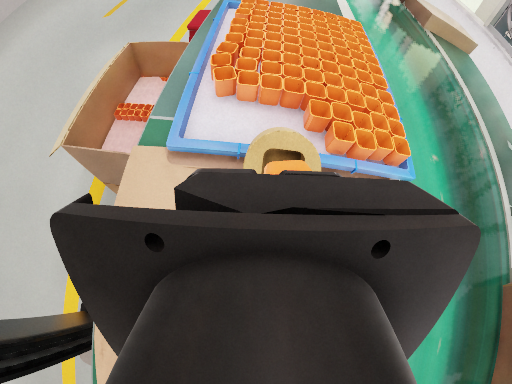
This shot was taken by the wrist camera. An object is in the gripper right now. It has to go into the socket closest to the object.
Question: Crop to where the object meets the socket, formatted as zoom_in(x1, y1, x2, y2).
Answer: zoom_in(220, 120, 320, 220)
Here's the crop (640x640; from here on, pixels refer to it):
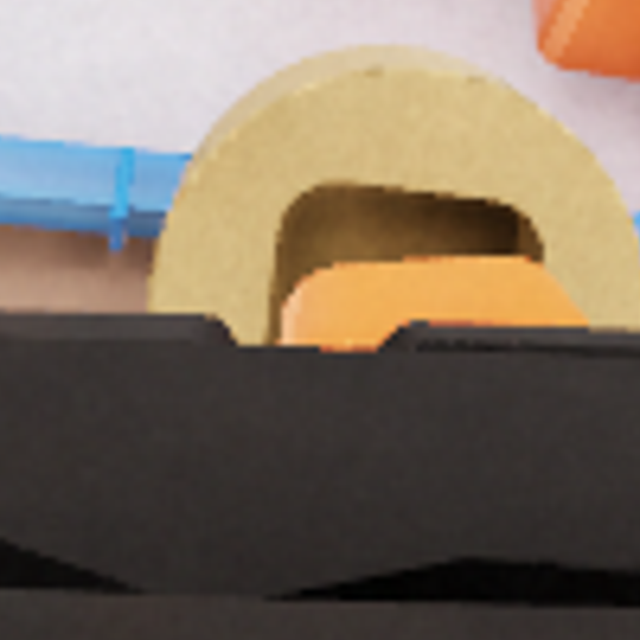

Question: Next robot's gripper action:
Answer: Twist the object 11 degrees clockwise, as seen from its back end. Then slide it straight in.

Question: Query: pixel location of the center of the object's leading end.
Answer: (427, 394)

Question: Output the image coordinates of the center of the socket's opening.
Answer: (401, 321)

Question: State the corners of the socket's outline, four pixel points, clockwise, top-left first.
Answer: (283, 174), (553, 207), (510, 459), (254, 432)

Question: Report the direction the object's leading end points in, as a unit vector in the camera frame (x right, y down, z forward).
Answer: [0.05, -0.34, 0.94]

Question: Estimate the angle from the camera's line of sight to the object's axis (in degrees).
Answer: 18 degrees

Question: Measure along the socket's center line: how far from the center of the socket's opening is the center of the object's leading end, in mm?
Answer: Hard to tell at this size: roughly 24 to 45 mm. A closer look would help.

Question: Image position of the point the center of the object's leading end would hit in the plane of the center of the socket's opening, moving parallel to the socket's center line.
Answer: (405, 323)
